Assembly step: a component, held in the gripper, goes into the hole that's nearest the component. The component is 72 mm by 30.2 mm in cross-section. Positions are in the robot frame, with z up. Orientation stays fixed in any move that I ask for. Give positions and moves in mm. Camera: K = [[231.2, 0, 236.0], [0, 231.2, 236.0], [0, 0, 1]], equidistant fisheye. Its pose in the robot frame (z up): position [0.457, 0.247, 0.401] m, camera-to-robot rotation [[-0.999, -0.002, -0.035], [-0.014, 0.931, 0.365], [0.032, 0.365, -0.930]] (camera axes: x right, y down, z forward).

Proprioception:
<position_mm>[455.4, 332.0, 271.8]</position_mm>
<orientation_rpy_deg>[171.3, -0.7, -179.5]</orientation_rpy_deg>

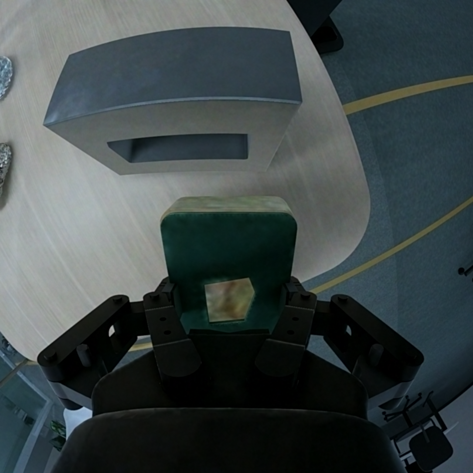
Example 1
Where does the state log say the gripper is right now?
[455.4, 332.0, 271.8]
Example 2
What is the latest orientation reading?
[171.3, -0.7, -179.5]
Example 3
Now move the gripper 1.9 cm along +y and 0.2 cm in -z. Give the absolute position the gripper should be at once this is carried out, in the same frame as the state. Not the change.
[455.4, 351.0, 269.8]
